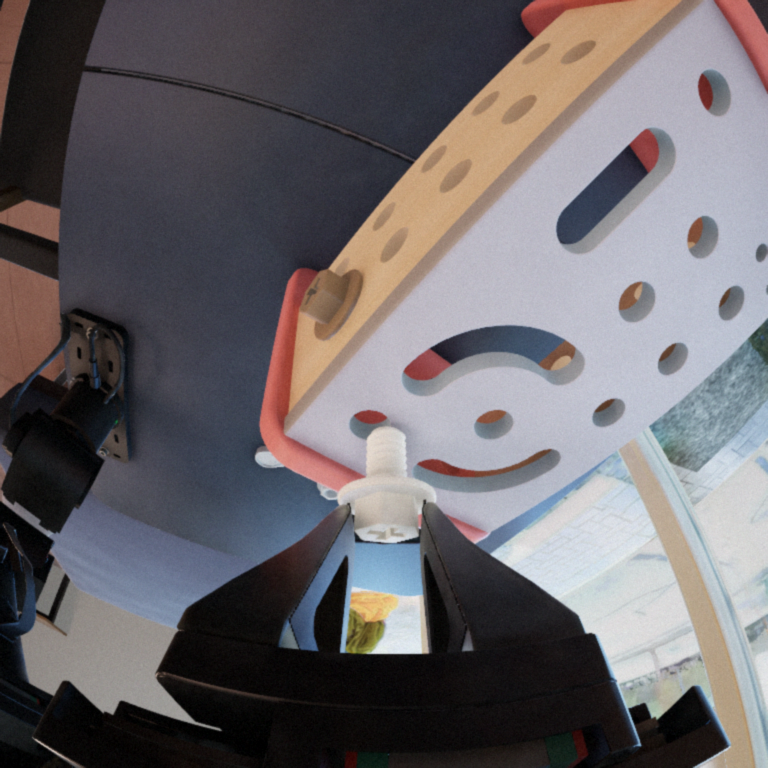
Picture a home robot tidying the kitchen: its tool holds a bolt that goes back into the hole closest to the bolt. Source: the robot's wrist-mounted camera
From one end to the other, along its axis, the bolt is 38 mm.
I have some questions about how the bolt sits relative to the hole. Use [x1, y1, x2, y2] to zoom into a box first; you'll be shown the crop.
[280, 360, 500, 580]
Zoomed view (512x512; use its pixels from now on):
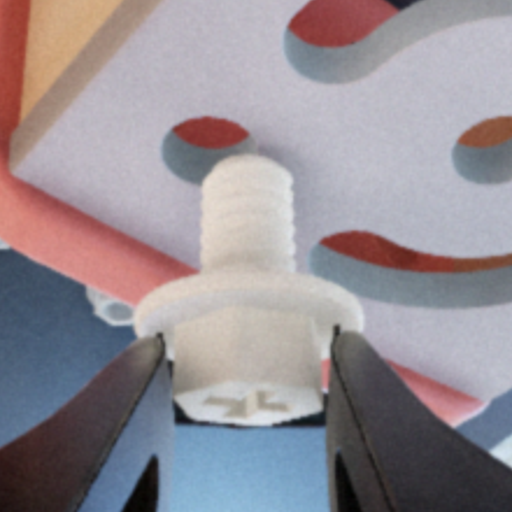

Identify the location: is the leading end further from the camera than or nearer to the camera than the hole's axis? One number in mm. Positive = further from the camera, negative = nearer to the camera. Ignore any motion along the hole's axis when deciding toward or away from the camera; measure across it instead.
1.6

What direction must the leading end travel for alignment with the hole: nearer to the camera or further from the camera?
Nearer

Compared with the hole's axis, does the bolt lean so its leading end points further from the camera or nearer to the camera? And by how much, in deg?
Nearer, 12°

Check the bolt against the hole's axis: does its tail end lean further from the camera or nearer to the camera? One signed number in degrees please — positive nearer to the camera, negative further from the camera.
-12
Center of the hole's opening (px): (209, 153)
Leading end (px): (249, 173)
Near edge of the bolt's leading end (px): (251, 150)
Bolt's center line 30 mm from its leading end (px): (251, 350)
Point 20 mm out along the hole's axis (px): (204, 249)
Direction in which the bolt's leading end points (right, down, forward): [-0.01, -0.77, 0.64]
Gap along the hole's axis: 2.6 mm
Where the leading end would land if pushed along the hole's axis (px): (249, 161)
